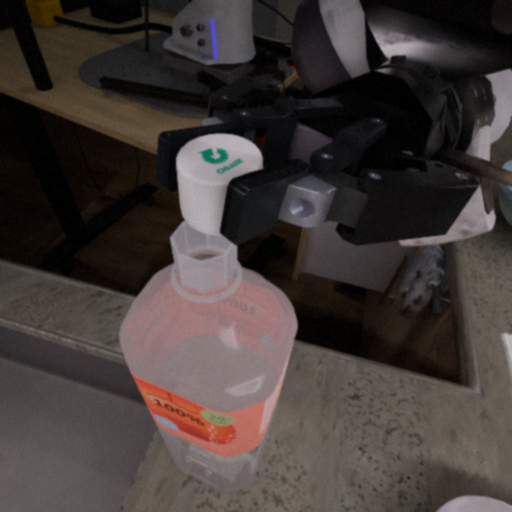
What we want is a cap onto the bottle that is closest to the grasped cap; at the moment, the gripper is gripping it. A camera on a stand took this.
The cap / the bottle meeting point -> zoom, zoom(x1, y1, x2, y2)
zoom(110, 130, 300, 320)
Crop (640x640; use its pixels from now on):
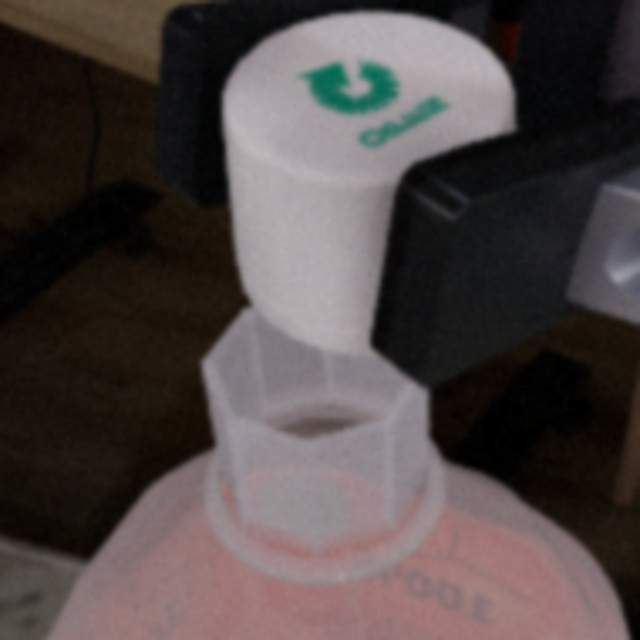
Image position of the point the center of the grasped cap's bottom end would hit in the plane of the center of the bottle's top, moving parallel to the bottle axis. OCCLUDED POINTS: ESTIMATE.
(382, 334)
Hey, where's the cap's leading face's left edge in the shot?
(238, 264)
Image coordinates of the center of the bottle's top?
(316, 363)
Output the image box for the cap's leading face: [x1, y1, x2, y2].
[239, 168, 520, 358]
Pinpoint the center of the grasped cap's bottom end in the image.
(380, 255)
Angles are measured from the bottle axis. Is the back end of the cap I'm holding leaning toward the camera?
Yes.
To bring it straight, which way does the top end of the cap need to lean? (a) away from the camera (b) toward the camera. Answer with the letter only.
a
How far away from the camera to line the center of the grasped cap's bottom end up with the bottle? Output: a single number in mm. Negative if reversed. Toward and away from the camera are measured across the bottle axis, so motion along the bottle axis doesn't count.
-4.6
